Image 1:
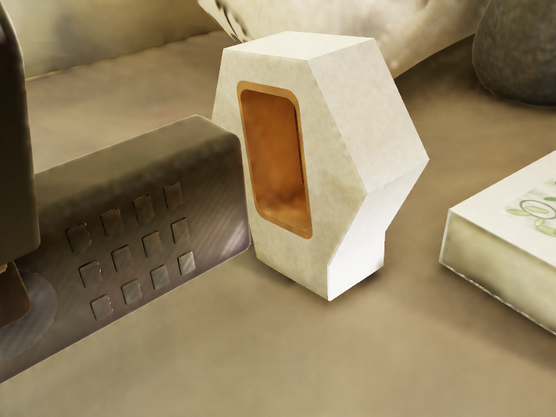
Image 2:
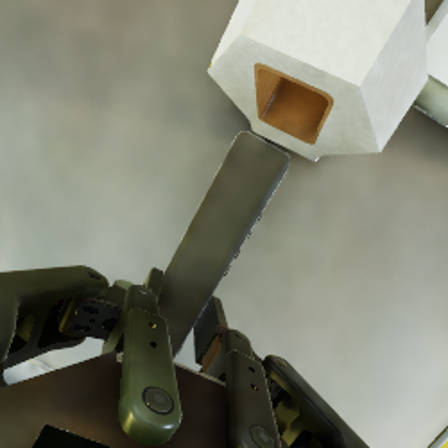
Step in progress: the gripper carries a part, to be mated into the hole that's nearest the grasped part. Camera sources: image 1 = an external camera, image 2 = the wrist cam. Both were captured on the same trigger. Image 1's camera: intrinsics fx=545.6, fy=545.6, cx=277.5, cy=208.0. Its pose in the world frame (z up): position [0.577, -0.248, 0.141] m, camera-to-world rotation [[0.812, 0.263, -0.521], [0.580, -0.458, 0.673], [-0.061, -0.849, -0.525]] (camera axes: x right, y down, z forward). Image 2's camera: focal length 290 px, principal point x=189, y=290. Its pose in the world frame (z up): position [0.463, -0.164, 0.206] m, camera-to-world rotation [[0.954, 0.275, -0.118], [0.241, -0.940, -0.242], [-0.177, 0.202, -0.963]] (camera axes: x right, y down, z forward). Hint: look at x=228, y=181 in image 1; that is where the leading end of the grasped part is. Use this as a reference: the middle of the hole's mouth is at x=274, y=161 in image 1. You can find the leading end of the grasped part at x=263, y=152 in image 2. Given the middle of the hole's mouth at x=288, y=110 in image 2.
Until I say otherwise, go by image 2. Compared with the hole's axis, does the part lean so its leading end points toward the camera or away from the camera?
Toward

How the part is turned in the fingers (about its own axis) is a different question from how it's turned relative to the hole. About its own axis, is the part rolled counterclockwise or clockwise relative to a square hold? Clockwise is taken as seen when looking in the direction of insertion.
Counterclockwise

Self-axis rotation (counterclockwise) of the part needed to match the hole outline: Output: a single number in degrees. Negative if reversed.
8

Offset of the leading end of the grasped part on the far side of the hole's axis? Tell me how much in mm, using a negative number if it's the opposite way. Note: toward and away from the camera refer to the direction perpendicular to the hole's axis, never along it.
1

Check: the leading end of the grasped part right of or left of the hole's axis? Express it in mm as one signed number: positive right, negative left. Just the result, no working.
-1
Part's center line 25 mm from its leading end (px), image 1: x=165, y=209
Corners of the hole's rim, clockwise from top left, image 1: x=238, y=87, x=295, y=99, x=309, y=234, x=258, y=210
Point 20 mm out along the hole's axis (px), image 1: x=230, y=180
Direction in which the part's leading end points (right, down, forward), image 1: [0.77, -0.40, 0.50]
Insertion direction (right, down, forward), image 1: [0.76, -0.38, 0.53]
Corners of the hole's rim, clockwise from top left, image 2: x=257, y=65, x=330, y=98, x=311, y=143, x=260, y=118
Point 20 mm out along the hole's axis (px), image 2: x=265, y=152
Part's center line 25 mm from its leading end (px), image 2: x=236, y=199
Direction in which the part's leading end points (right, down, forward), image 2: [0.47, -0.83, -0.29]
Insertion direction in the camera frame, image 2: [0.47, -0.85, -0.26]
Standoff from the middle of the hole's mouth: 20 mm
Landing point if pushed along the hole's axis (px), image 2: x=286, y=110
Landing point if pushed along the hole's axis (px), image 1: x=272, y=161
